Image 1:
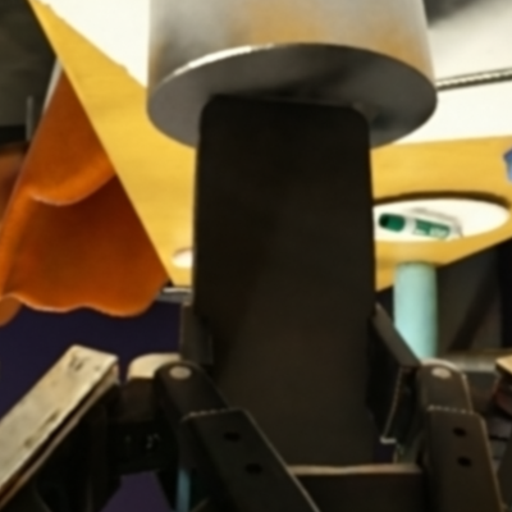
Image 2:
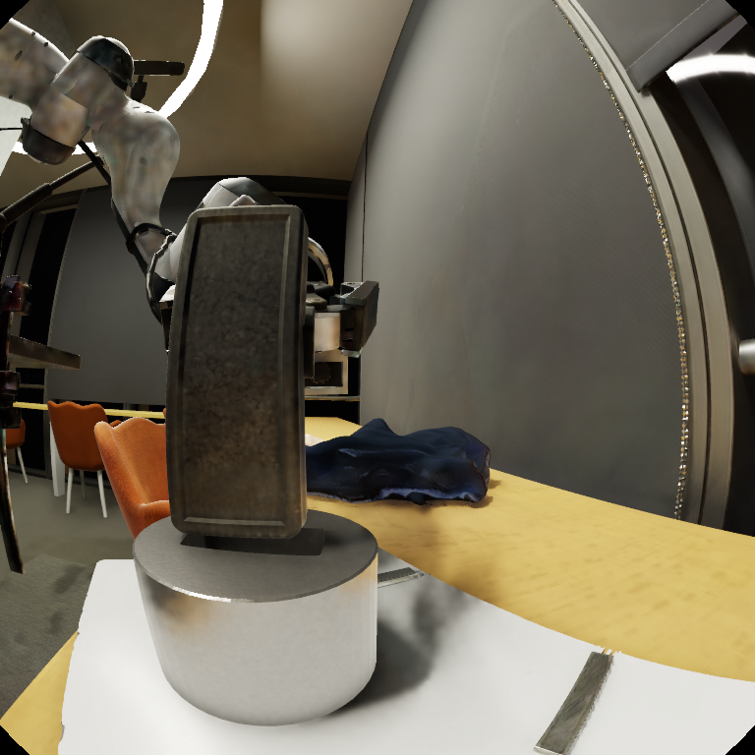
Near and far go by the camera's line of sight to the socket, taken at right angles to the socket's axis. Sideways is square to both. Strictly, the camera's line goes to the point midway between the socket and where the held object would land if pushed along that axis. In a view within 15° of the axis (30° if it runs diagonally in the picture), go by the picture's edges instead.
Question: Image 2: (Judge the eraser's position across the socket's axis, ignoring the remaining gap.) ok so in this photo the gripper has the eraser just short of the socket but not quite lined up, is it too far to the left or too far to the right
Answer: too far to the left
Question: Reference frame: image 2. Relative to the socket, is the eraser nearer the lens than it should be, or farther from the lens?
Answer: Farther
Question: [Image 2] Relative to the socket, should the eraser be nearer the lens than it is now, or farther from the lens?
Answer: Nearer
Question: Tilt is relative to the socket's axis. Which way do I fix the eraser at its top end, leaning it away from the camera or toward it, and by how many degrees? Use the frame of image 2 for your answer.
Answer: Toward the camera, 2°
